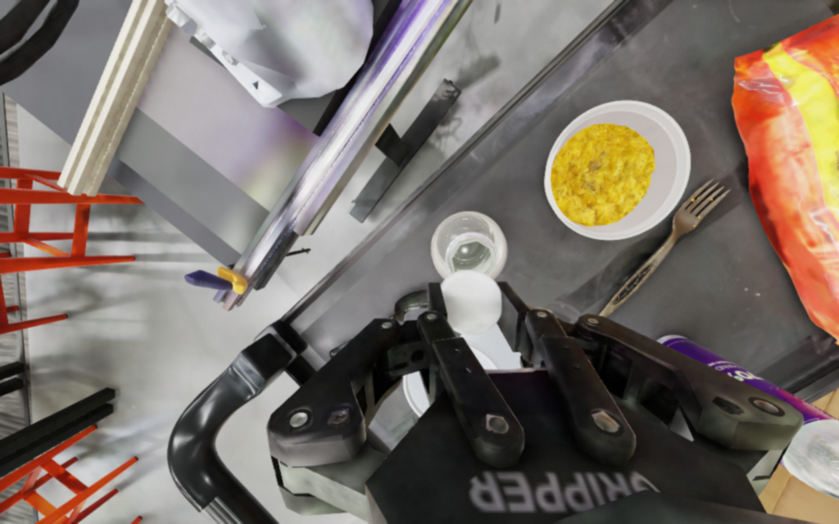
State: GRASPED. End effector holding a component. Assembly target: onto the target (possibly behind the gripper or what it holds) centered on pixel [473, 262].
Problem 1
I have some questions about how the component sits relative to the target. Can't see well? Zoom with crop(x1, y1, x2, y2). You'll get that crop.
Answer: crop(360, 170, 560, 370)
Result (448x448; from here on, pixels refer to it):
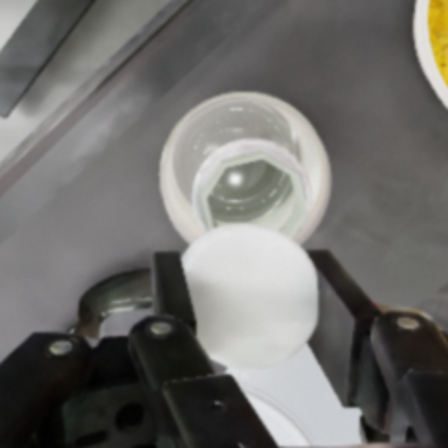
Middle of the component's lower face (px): [240, 291]
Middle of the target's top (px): [254, 206]
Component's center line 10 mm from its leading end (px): [247, 294]
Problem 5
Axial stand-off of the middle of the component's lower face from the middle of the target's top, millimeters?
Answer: Unclear when looking along the axis: about 9 to 28 mm. A look from the side would settle it.
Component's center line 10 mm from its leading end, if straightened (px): [242, 303]
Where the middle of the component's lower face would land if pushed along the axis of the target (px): [237, 275]
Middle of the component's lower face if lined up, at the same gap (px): [258, 216]
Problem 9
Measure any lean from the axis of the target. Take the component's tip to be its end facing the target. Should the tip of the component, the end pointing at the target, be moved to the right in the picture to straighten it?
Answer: Yes
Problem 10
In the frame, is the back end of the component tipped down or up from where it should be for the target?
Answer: up
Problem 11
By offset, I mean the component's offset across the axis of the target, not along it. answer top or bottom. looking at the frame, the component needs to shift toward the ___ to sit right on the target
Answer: top
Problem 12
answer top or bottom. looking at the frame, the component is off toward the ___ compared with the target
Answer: bottom
